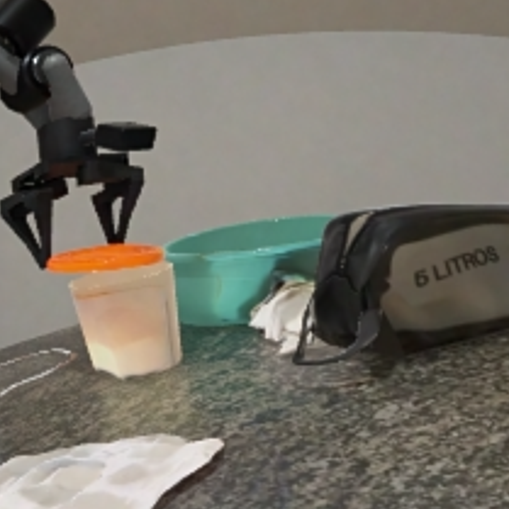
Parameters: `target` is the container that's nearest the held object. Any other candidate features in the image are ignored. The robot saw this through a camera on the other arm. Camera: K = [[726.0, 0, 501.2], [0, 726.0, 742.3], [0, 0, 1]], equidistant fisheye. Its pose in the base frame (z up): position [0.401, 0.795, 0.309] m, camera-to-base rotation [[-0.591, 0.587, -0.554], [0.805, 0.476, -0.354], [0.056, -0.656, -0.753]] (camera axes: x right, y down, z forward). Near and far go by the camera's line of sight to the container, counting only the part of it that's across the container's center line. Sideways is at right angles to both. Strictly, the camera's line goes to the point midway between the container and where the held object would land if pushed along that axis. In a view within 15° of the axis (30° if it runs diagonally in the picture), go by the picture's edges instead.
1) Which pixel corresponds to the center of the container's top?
(120, 273)
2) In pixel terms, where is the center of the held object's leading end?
(104, 262)
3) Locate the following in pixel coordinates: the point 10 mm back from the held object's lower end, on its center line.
(104, 252)
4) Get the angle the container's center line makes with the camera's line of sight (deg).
81
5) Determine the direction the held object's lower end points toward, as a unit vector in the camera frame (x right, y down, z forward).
[-0.18, 0.70, 0.69]
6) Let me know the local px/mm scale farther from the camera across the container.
0.2
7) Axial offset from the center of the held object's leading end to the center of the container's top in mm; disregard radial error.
16 mm
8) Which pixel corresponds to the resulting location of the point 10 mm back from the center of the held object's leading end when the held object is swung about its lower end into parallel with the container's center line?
(103, 252)
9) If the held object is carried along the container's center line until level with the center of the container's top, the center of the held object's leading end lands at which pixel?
(107, 277)
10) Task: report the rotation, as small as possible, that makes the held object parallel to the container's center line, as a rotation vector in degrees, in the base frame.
[3, 8, 0]
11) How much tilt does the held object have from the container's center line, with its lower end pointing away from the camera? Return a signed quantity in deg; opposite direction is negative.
-1
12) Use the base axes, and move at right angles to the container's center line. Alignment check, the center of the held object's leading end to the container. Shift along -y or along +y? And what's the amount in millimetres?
Hard to tell from this view: probably between 2 mm -y and 20 mm +y. A closer look or another angle would help.
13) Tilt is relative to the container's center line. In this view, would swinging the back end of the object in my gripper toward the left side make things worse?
No
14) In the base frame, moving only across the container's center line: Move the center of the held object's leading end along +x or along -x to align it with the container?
-x
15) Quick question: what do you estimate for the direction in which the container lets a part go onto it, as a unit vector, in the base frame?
[0.00, 0.00, -1.00]
